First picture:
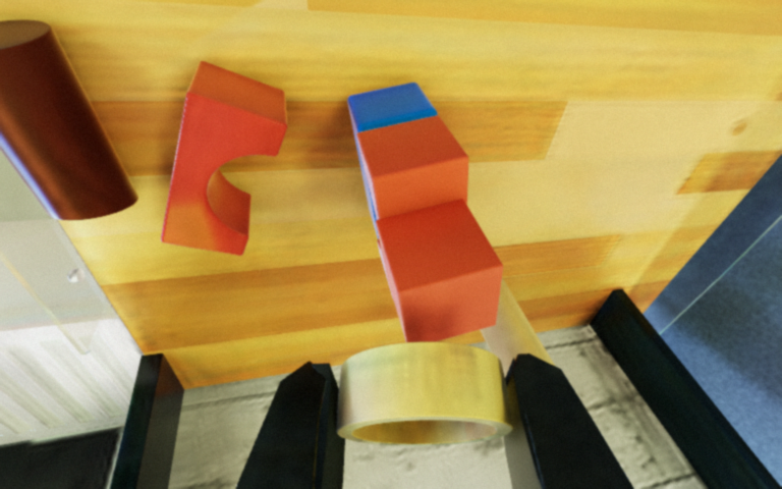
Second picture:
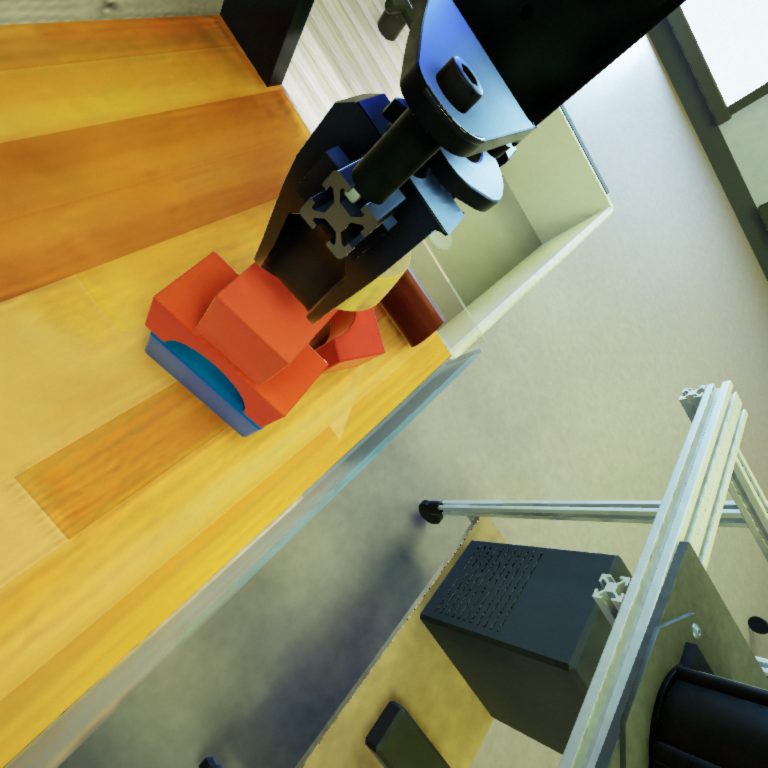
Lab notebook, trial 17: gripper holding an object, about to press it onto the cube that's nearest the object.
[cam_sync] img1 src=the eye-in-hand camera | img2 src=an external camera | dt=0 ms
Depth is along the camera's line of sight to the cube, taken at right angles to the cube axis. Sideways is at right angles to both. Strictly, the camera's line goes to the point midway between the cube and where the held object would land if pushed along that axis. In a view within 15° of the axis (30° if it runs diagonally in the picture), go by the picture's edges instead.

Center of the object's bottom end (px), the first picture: (420, 370)
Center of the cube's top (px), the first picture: (452, 312)
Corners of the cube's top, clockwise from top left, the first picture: (397, 294), (505, 265), (497, 326), (408, 351)
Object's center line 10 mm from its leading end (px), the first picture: (422, 411)
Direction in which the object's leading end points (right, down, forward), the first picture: [-0.01, -0.82, 0.58]
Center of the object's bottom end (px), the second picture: (328, 257)
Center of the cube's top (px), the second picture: (283, 301)
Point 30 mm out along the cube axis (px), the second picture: (325, 259)
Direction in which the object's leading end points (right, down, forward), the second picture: [-0.53, 0.49, 0.69]
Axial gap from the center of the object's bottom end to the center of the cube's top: 14.4 mm
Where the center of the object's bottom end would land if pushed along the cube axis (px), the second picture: (309, 277)
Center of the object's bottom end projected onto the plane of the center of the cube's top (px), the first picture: (406, 324)

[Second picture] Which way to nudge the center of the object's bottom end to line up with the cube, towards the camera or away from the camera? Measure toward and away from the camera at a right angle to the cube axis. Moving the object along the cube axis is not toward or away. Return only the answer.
Towards

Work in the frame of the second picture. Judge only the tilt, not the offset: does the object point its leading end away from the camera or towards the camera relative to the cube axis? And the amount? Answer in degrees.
Towards, 14 degrees

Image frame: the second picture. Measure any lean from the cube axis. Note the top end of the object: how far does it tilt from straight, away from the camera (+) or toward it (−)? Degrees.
14°

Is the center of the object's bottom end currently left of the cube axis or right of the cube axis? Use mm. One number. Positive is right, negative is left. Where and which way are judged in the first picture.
-13.8

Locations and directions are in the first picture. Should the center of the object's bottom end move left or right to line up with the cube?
Right
